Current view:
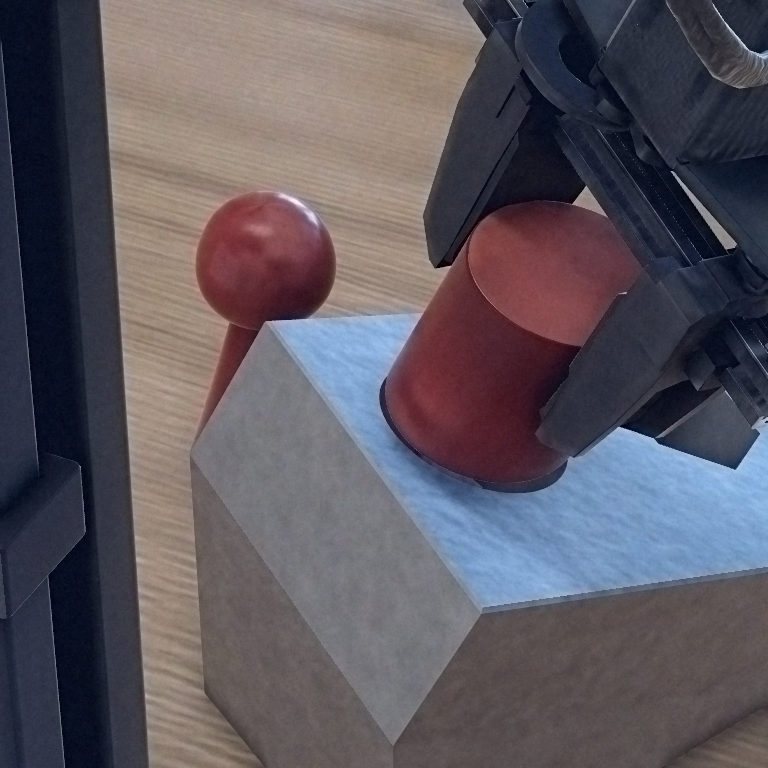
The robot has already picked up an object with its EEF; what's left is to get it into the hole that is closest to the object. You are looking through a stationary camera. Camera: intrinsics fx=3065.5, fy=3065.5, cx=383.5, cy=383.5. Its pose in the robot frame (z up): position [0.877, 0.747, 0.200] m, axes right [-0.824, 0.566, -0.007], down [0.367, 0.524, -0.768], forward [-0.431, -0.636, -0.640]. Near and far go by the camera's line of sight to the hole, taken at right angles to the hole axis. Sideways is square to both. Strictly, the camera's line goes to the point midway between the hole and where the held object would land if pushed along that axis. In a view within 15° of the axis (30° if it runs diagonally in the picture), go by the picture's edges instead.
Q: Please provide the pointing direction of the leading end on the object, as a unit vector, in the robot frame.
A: [0.23, -0.31, -0.92]
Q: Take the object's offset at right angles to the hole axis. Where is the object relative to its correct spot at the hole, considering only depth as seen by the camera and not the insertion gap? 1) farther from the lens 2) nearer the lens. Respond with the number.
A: 2
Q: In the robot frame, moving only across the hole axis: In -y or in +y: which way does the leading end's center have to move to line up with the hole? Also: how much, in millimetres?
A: -y, 4 mm
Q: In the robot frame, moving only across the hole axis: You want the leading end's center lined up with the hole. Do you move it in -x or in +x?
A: -x
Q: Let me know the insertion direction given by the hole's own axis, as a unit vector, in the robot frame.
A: [0.40, -0.21, -0.89]
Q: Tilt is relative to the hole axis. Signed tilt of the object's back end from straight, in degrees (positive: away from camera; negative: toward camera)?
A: -11°
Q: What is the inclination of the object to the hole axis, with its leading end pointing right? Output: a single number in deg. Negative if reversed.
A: +1
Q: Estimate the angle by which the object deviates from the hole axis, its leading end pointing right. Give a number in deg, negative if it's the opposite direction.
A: +1
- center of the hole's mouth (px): [474, 425]
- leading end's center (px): [482, 409]
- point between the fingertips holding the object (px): [531, 339]
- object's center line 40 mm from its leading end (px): [566, 271]
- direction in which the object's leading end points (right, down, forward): [-0.36, 0.63, 0.69]
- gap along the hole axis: 8 mm
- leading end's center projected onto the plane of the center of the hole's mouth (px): [462, 441]
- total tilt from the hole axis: 12 deg
